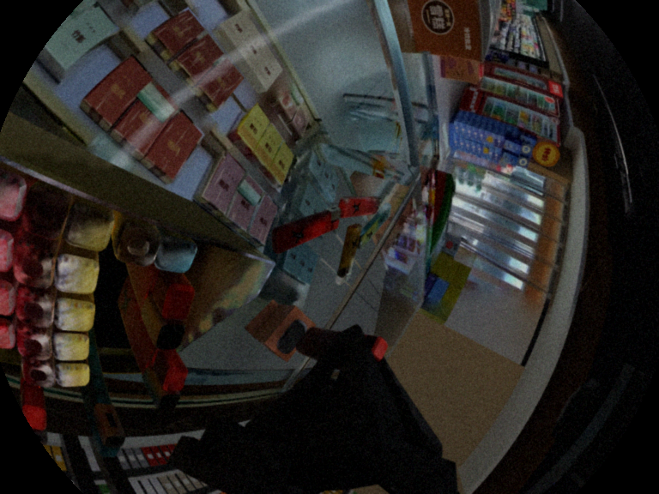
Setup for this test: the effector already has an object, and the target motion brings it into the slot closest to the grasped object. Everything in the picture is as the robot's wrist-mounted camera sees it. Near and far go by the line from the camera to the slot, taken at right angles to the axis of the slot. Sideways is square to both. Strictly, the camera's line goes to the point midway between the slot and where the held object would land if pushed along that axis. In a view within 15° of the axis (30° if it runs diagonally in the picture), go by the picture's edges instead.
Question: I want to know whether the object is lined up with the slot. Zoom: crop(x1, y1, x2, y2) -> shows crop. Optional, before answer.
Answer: crop(240, 300, 340, 400)
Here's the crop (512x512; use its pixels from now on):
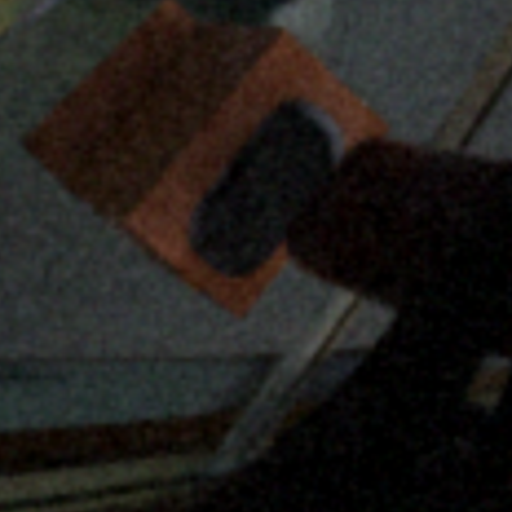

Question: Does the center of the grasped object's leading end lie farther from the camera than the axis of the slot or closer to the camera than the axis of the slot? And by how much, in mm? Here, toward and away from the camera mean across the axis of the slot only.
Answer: 7.4 mm farther

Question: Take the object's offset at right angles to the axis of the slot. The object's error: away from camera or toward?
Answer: Away from the camera.
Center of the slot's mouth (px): (267, 188)
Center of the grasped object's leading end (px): (339, 203)
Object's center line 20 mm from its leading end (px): (401, 222)
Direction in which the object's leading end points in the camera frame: [-0.50, 0.21, 0.84]
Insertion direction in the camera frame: [-0.51, 0.20, 0.84]
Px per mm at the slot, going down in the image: 6.3
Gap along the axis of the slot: 10.5 mm
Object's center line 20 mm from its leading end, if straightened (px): (401, 224)
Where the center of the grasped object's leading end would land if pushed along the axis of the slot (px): (311, 194)
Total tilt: 0 degrees
